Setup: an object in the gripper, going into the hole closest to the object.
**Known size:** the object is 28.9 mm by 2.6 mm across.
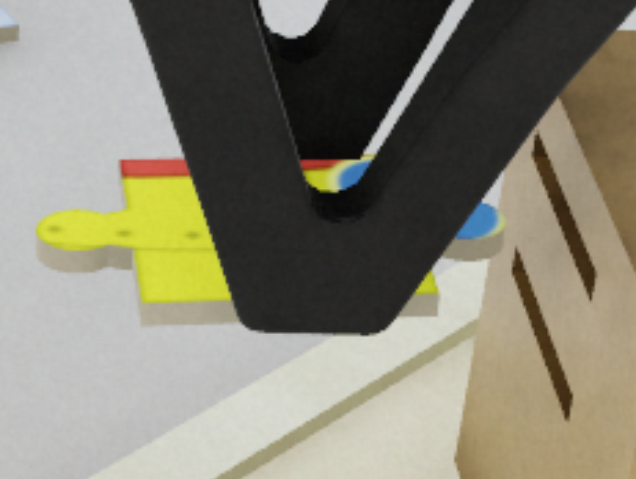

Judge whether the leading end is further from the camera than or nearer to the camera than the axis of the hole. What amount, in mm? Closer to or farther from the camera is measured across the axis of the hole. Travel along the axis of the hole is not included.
1.9 mm further
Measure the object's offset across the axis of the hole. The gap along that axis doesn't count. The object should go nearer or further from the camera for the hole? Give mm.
Nearer, 1.9 mm.
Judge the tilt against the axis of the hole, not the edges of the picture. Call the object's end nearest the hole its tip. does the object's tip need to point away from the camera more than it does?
yes
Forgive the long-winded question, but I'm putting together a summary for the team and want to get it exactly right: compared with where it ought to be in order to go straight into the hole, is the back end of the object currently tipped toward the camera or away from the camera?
Away
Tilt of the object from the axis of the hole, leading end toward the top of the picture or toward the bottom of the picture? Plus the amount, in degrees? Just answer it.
4 degrees up
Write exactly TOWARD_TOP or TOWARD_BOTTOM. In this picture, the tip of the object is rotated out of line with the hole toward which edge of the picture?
TOWARD_TOP
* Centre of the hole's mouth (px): (562, 212)
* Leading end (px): (504, 229)
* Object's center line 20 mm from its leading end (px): (310, 234)
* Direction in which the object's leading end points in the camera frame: [0.98, -0.02, 0.21]
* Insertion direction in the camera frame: [0.97, 0.05, 0.25]
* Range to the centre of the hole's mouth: 30.3 cm
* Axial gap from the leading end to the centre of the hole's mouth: 5.6 mm
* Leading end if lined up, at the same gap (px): (509, 210)
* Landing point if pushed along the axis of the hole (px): (557, 230)
